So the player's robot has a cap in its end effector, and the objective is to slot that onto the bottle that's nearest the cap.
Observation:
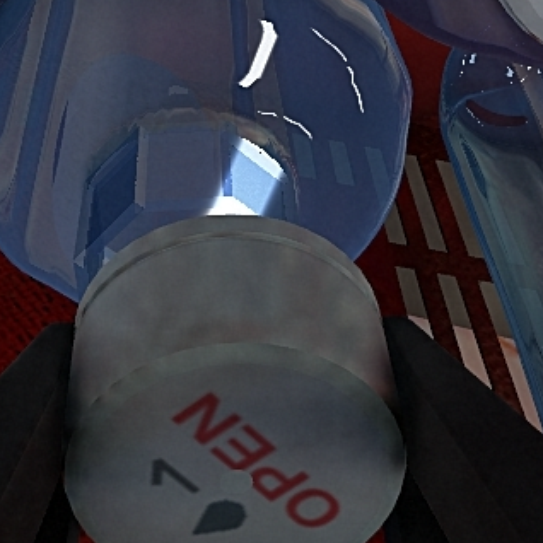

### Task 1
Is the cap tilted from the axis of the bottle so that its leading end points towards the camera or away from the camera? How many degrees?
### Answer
Away, 2.4°

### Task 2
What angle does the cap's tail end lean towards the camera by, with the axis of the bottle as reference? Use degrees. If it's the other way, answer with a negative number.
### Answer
2.4

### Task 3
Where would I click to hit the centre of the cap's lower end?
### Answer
[228, 340]

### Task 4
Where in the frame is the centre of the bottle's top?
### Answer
[191, 291]

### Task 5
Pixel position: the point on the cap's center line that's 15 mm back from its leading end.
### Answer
[234, 444]

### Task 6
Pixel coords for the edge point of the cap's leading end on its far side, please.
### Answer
[230, 453]

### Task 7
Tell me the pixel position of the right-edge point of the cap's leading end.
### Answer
[380, 334]

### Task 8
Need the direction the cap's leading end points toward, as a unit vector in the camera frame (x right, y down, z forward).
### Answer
[-0.05, -0.48, 0.87]

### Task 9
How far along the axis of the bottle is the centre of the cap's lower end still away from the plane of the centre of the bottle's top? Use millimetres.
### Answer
7.9 mm

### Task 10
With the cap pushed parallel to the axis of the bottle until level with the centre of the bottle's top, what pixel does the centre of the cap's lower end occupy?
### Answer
[225, 292]

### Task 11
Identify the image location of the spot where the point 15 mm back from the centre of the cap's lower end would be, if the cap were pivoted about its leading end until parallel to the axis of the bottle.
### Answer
[233, 449]

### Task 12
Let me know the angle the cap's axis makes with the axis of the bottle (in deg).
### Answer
2.4°
